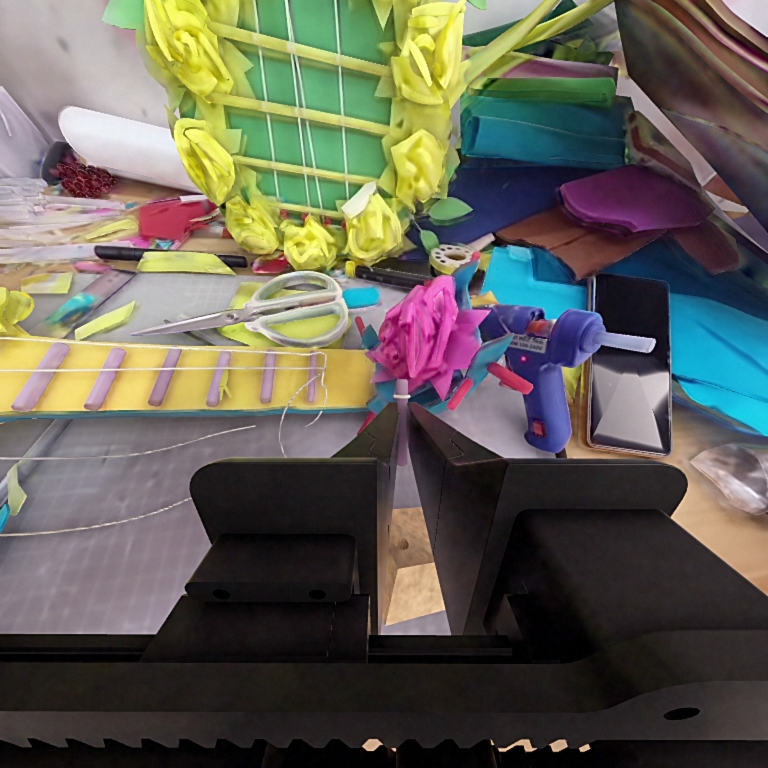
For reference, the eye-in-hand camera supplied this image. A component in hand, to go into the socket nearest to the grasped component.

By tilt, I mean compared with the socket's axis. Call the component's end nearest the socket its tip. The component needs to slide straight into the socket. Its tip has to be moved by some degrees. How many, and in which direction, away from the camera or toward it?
4 degrees, away from the camera.
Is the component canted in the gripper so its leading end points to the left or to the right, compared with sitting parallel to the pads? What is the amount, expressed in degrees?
0°
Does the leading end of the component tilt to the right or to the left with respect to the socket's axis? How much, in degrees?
11° right
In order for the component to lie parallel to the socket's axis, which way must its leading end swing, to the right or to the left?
left
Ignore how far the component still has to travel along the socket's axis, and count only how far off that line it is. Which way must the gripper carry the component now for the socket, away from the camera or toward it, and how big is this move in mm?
Toward the camera, 4.7 mm.
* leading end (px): [401, 464]
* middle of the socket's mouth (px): [401, 543]
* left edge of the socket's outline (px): [393, 540]
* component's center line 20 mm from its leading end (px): [401, 422]
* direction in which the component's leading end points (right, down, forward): [0.00, 1.00, 0.02]
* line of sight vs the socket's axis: 50°
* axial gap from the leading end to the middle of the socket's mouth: 34.8 mm
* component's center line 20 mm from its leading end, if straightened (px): [409, 423]
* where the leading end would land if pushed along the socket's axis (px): [387, 530]
